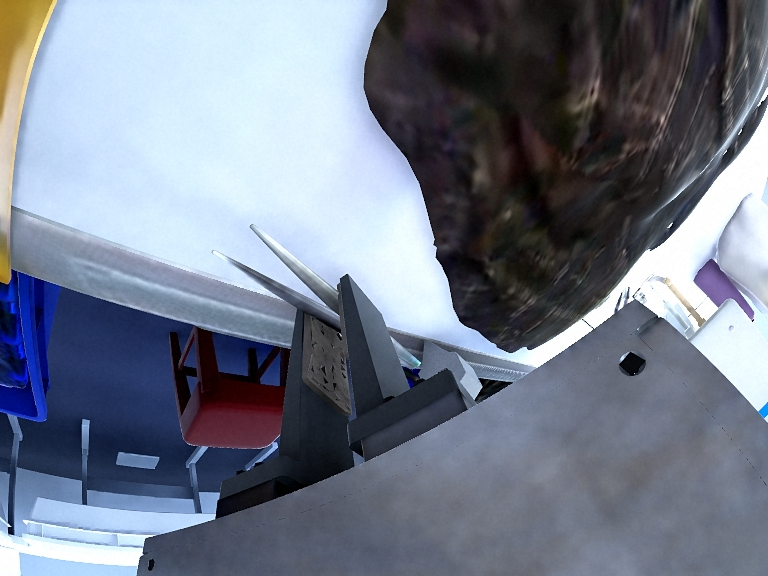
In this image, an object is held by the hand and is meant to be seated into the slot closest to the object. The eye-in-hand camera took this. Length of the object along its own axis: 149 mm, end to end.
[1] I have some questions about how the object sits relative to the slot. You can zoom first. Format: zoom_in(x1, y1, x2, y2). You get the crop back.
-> zoom_in(360, 310, 460, 410)
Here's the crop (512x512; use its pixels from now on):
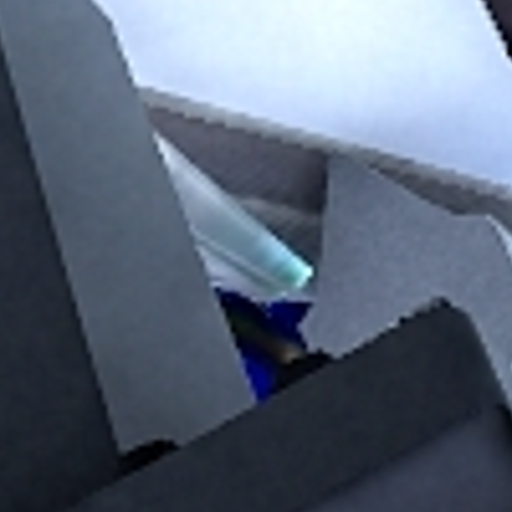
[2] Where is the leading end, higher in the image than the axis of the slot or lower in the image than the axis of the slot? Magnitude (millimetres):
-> Lower, 0.6 mm
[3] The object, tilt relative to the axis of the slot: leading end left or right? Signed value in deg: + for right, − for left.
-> -2.4
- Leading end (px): (287, 288)
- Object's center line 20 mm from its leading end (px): (220, 244)
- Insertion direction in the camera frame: [0.48, 0.45, 0.75]
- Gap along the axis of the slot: 24.3 mm
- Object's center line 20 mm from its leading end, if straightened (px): (213, 239)
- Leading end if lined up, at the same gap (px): (346, 272)
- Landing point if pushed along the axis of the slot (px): (362, 337)
